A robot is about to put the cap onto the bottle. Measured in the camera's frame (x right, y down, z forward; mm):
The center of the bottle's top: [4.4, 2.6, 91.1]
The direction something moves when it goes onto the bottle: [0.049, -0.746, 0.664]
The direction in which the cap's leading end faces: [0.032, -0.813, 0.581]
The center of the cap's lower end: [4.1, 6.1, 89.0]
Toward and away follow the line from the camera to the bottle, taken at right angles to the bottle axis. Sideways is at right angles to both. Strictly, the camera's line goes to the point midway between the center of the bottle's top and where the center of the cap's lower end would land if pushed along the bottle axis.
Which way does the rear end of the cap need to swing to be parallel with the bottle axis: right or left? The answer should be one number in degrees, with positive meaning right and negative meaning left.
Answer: -1

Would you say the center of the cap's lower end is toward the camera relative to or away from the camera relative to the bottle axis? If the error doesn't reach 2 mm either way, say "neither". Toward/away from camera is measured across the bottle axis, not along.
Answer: neither

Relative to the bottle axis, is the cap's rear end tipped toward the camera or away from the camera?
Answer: away
